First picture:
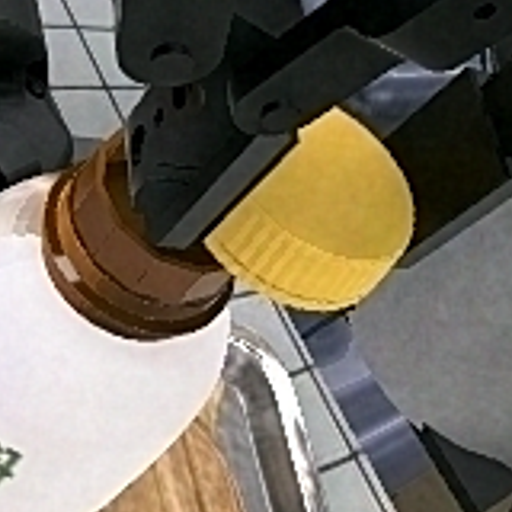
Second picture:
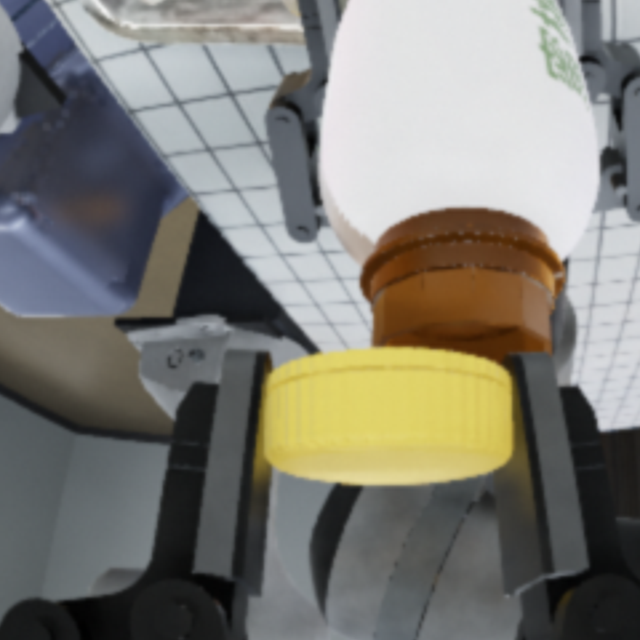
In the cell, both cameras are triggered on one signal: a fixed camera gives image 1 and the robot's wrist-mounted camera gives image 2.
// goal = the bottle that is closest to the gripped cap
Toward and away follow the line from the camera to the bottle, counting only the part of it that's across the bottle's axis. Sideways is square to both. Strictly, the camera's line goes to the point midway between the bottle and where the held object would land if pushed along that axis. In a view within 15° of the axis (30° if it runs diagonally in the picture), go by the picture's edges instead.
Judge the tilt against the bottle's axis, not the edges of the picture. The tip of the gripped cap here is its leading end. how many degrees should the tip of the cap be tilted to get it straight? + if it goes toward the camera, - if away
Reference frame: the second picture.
-1.8°
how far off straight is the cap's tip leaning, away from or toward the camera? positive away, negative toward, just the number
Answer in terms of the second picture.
-1.8°
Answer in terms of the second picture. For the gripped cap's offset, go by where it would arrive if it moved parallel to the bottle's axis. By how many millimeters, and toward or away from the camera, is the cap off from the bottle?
11.1 mm toward the camera.
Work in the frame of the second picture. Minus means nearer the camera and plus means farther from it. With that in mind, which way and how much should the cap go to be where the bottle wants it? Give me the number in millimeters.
+11.1 mm
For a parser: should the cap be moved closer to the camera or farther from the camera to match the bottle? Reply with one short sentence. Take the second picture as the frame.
It should be moved farther from the camera.
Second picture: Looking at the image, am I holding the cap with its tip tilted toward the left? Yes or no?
Yes
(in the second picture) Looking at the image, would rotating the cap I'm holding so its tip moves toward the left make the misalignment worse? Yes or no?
Yes
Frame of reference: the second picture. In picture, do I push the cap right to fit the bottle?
Yes
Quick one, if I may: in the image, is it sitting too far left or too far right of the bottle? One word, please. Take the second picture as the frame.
left
